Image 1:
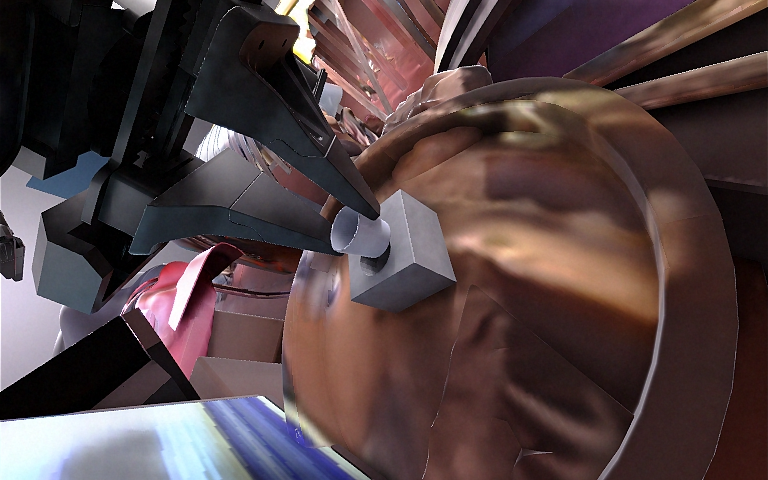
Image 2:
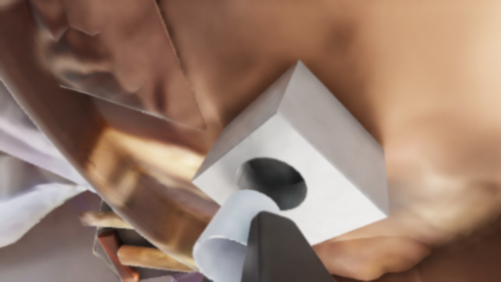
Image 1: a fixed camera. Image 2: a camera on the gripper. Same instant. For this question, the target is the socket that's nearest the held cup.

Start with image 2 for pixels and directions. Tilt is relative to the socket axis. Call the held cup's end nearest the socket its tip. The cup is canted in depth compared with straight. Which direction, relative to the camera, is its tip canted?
Away from the camera
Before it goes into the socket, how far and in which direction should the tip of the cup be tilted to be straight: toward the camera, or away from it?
5° toward the camera
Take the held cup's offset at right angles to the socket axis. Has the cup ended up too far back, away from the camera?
Yes
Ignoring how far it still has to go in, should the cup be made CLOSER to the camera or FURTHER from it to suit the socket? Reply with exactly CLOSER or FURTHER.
CLOSER
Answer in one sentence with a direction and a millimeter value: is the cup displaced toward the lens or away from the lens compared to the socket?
It is displaced 8.1 mm away from the lens.
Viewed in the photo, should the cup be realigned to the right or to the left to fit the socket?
Right
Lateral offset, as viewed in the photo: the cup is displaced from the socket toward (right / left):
Left
